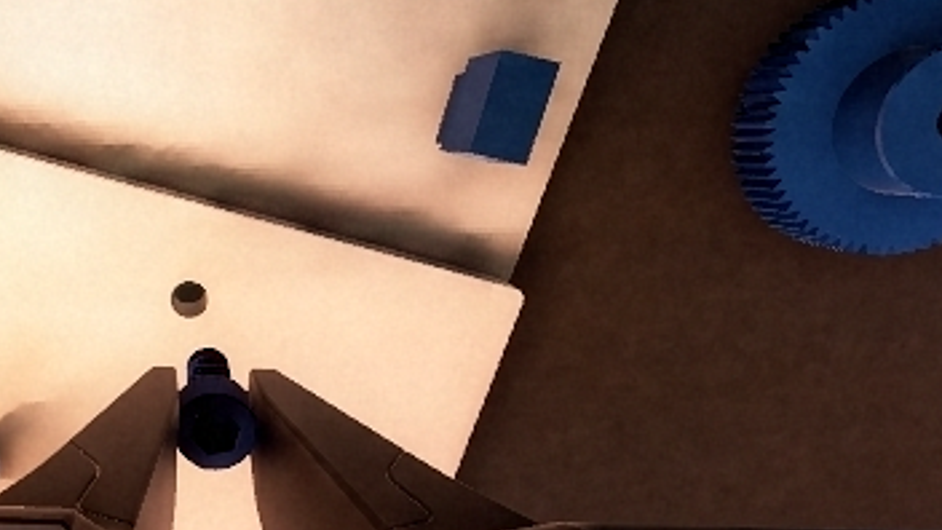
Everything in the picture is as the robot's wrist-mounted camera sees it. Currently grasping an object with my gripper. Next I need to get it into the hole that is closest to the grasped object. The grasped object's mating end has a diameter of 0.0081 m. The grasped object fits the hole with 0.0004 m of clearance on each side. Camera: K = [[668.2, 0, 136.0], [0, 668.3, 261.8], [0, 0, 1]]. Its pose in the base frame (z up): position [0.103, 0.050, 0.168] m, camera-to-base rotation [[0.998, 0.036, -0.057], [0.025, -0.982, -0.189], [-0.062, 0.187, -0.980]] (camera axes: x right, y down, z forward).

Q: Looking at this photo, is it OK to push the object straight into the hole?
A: Not yet. Shift the object 3 mm to the left and 5 mm toward the top of the picture. Then guide it straight in.
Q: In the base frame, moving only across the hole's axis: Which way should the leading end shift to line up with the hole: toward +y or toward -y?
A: +y
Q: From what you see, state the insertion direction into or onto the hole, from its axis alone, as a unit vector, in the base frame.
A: [0.00, 0.00, -1.00]
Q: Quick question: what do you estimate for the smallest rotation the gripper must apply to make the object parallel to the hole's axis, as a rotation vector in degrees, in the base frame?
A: [0, 0, 0]
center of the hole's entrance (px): (189, 299)
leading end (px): (207, 366)
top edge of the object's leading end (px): (207, 346)
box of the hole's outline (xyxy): [171, 281, 207, 317]
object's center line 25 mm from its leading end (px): (214, 423)
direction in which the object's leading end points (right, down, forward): [0.06, -0.19, 0.98]
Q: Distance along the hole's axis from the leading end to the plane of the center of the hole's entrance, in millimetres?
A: Can't tell exactly when looking along the axis: probably 23 to 41 mm. A side view would help.
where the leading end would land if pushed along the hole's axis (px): (201, 318)
